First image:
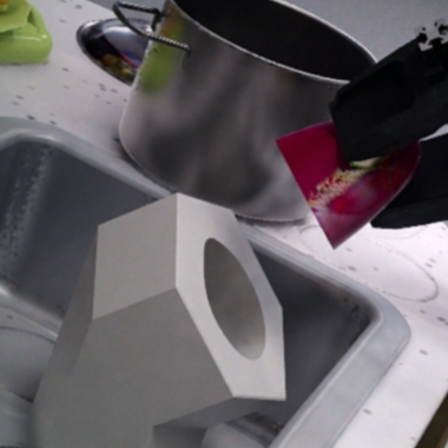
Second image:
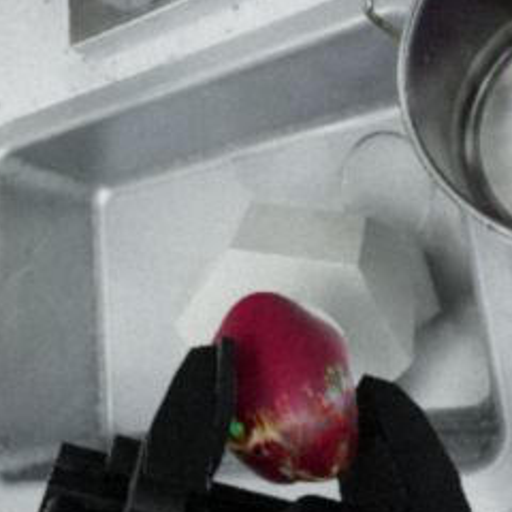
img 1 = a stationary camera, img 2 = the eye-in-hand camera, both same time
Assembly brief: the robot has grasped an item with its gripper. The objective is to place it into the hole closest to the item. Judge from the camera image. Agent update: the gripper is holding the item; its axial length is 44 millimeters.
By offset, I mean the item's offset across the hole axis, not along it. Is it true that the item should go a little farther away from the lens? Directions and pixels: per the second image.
Yes
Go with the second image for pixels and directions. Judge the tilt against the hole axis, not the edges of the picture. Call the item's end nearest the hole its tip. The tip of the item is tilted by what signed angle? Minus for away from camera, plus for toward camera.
-14°
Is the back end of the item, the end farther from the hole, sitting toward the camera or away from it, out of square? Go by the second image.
Toward the camera
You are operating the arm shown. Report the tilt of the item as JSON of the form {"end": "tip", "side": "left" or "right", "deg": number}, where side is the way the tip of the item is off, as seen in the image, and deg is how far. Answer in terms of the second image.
{"end": "tip", "side": "left", "deg": 13}
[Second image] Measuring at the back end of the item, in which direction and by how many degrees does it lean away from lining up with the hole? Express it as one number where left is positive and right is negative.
-13°
